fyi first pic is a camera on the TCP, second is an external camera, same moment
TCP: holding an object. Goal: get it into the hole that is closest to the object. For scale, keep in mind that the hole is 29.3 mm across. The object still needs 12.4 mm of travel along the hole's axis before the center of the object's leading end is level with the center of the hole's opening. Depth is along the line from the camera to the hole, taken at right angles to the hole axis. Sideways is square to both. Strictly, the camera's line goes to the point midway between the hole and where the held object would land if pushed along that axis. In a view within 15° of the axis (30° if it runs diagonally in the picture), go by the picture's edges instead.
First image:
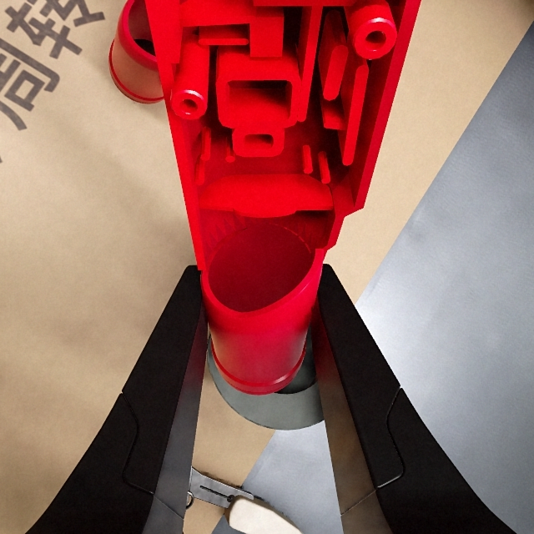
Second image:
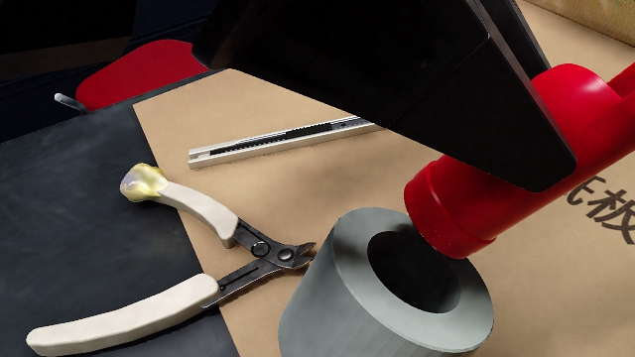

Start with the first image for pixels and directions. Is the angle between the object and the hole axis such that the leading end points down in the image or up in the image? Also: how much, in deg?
15° down

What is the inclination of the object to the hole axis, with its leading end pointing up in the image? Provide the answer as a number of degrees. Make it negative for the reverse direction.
-15

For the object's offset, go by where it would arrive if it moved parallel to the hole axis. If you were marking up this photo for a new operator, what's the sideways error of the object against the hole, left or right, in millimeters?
Left, 9 mm

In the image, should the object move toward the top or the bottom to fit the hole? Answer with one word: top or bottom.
top

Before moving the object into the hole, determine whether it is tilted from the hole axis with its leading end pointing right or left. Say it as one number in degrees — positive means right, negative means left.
0

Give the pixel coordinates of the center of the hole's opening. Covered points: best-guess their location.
(285, 347)

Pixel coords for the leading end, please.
(258, 352)

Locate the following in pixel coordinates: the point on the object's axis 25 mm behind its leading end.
(259, 315)

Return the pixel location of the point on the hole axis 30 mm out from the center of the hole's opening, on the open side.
(290, 332)

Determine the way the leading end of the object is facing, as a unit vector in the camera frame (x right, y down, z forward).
[-0.02, 0.53, 0.85]

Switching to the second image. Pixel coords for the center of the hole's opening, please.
(414, 269)

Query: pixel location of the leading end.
(436, 219)

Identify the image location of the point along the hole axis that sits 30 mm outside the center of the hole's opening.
(475, 190)

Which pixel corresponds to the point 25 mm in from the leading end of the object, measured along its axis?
(508, 166)

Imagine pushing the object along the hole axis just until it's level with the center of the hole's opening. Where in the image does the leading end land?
(414, 248)

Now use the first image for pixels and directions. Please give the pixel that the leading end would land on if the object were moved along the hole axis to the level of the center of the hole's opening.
(258, 357)
